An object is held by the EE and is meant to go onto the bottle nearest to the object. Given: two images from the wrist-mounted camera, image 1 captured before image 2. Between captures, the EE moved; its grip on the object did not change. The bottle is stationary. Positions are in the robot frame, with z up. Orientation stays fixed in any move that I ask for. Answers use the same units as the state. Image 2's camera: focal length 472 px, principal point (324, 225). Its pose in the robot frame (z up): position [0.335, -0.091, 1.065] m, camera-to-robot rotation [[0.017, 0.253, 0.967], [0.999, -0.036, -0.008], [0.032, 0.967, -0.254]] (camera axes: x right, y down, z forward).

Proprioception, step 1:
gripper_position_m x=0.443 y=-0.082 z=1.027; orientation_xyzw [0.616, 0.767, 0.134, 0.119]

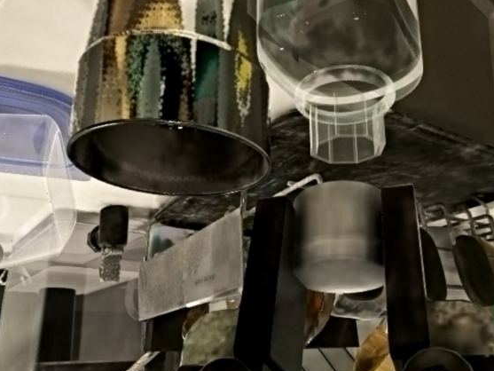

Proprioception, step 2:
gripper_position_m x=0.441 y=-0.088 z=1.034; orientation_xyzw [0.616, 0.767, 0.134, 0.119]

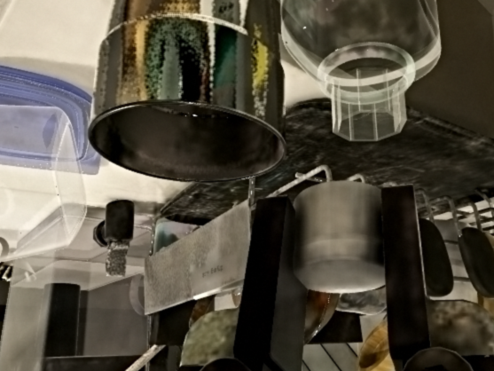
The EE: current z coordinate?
1.034

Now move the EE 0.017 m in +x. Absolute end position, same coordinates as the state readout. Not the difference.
x=0.458 y=-0.088 z=1.034

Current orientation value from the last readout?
[0.616, 0.767, 0.134, 0.119]
